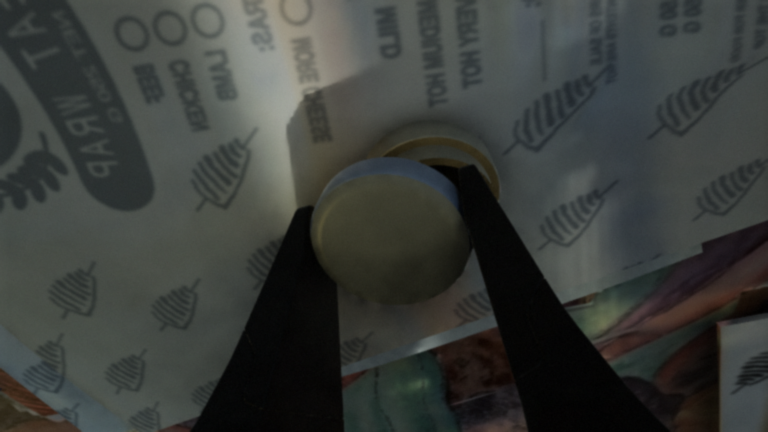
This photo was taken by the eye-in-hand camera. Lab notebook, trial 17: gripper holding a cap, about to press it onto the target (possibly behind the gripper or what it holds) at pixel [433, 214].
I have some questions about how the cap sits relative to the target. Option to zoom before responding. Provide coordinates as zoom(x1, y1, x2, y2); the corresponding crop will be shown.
zoom(260, 0, 610, 350)
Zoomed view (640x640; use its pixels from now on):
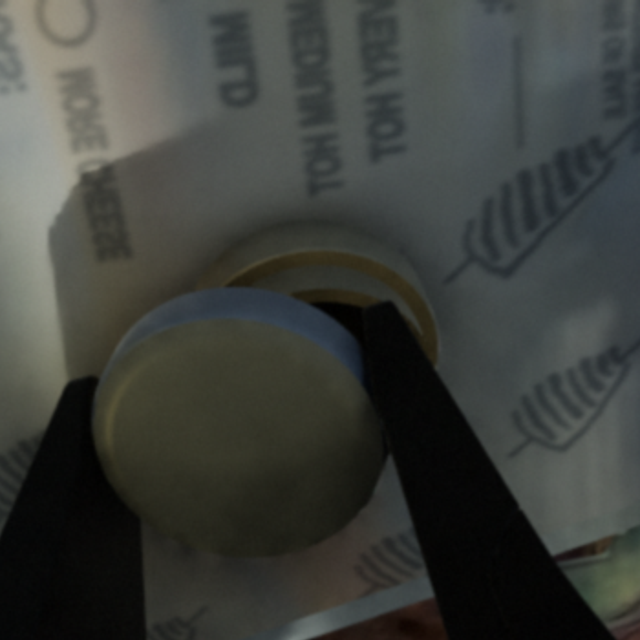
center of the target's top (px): [317, 391]
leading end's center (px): [243, 414]
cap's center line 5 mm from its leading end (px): [238, 435]
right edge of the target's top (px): [434, 375]
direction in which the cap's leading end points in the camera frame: [0.14, -0.53, 0.84]
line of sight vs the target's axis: 36°
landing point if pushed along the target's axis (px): [241, 391]
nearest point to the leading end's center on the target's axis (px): [322, 415]
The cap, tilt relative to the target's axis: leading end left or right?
right
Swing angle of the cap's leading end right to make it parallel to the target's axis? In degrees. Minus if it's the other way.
-9
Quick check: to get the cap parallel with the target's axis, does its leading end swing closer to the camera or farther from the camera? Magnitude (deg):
4° closer
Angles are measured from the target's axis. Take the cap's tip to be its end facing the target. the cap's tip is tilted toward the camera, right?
no
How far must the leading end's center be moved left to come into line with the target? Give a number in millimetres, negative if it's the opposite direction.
-10.8
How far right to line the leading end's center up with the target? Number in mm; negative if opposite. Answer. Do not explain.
10.8
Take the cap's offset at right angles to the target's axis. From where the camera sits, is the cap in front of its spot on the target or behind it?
in front
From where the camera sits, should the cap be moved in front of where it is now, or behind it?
behind
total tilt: 10°
